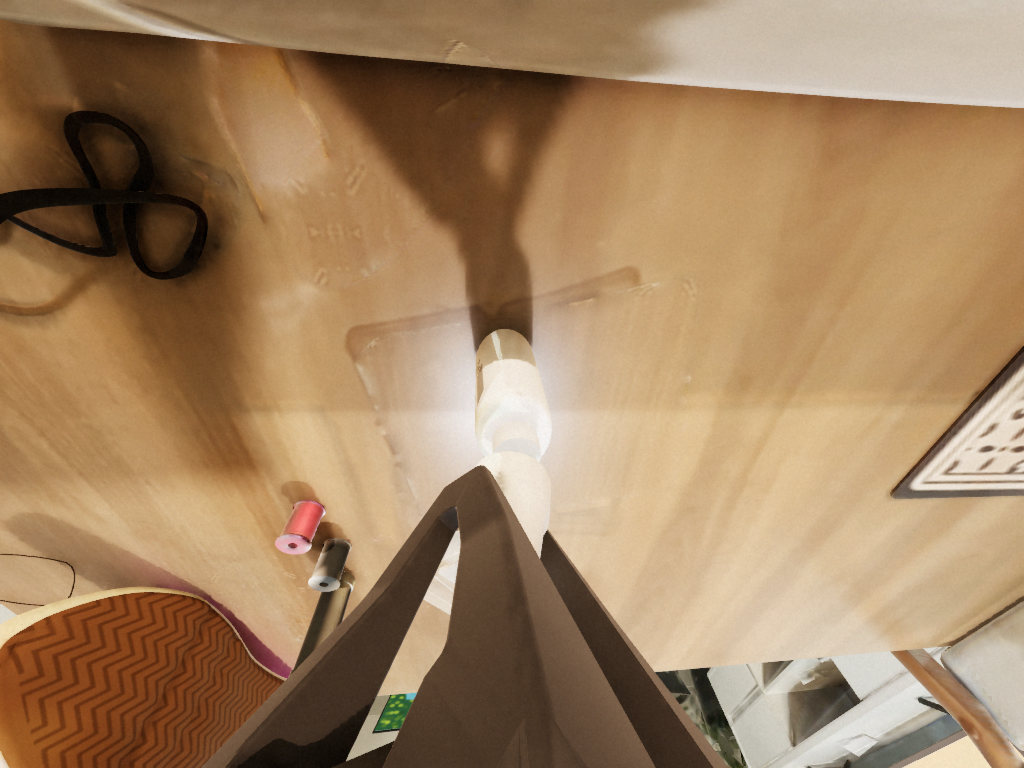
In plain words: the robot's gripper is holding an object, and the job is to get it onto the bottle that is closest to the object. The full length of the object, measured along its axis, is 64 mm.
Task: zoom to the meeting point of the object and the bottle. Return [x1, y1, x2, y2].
[450, 410, 570, 530]
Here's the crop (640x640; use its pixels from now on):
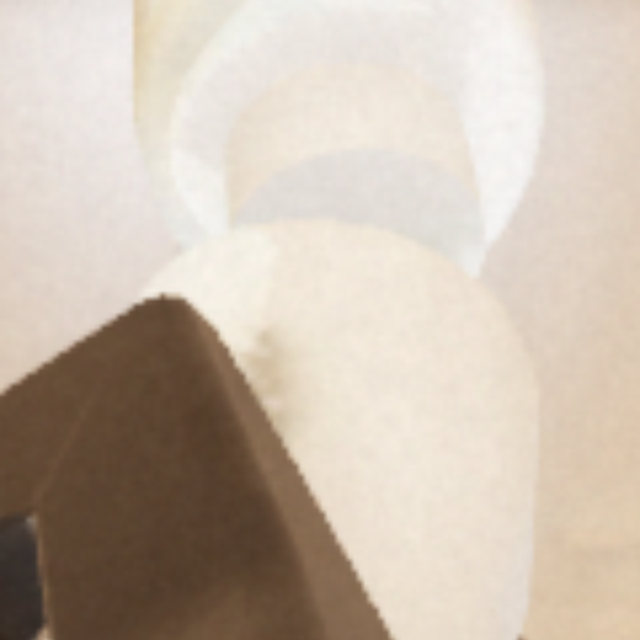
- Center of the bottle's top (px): (357, 248)
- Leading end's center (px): (326, 381)
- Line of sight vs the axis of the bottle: 44°
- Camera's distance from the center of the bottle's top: 11.7 cm
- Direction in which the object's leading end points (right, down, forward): [0.10, -0.48, 0.87]
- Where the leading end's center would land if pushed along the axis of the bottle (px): (315, 271)
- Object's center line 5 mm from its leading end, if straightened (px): (334, 452)
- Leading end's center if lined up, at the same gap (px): (372, 357)
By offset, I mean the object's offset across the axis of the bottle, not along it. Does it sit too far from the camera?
Yes.
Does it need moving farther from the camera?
No.
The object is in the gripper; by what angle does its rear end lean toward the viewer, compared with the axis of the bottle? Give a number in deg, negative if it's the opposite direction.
5
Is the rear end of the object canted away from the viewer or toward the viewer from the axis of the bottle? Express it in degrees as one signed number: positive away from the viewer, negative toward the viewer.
-5
